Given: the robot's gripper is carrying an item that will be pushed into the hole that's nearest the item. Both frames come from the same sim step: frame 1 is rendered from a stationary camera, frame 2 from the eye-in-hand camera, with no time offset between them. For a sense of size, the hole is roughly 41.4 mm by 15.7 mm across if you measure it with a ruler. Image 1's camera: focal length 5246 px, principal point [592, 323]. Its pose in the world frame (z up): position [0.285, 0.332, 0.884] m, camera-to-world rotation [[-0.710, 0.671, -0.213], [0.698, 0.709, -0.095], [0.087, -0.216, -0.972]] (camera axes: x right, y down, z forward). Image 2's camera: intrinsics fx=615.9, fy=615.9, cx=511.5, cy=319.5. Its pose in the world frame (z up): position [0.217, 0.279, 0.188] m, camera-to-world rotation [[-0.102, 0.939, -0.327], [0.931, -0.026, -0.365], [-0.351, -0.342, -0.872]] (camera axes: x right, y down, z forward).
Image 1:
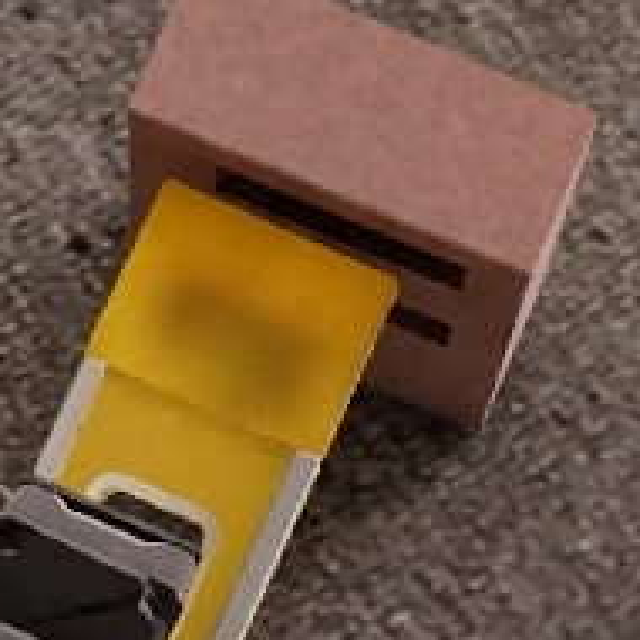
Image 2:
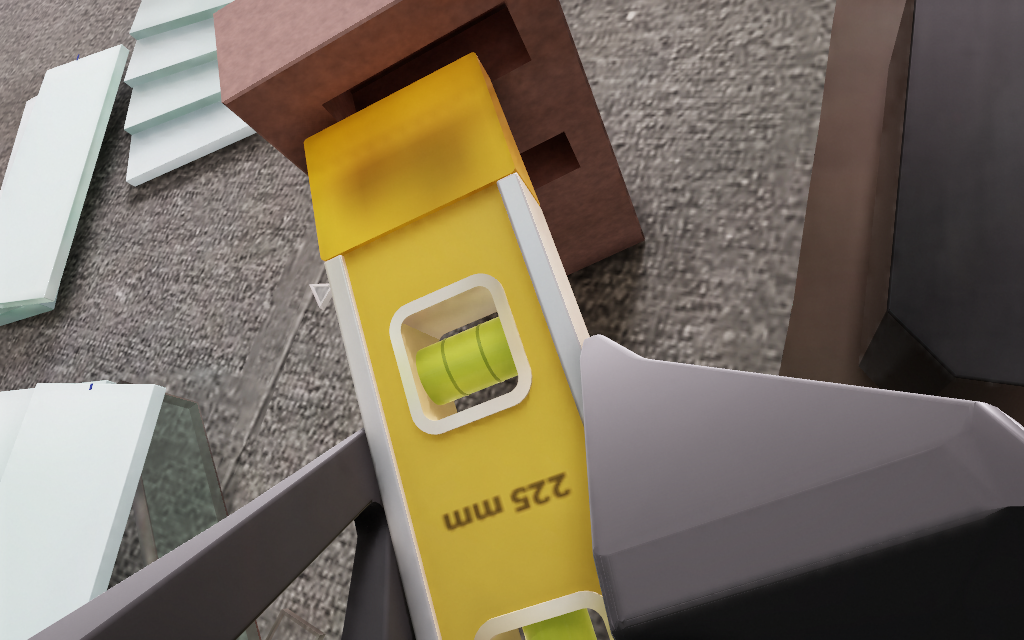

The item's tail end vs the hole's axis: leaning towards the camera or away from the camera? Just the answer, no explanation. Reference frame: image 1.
Away
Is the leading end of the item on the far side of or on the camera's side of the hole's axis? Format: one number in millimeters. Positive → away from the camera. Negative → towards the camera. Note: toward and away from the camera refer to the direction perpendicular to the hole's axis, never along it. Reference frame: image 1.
-1.7
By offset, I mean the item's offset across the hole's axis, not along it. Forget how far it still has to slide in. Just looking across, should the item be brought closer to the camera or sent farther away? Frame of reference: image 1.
farther away
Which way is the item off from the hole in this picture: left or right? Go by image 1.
left
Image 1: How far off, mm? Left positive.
7.8 mm
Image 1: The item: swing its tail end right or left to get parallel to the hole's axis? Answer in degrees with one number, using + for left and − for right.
-1
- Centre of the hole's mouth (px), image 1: [340, 228]
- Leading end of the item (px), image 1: [284, 231]
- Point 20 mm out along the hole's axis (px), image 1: [289, 345]
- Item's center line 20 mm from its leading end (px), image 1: [230, 350]
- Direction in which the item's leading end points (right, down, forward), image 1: [0.40, -0.91, 0.08]
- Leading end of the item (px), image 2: [395, 107]
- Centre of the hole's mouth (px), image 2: [428, 82]
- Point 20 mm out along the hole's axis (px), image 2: [451, 153]
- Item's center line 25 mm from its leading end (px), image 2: [428, 211]
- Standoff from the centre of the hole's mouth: 4.2 mm
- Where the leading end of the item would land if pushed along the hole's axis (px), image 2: [391, 92]
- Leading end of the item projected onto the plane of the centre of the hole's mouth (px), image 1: [294, 206]
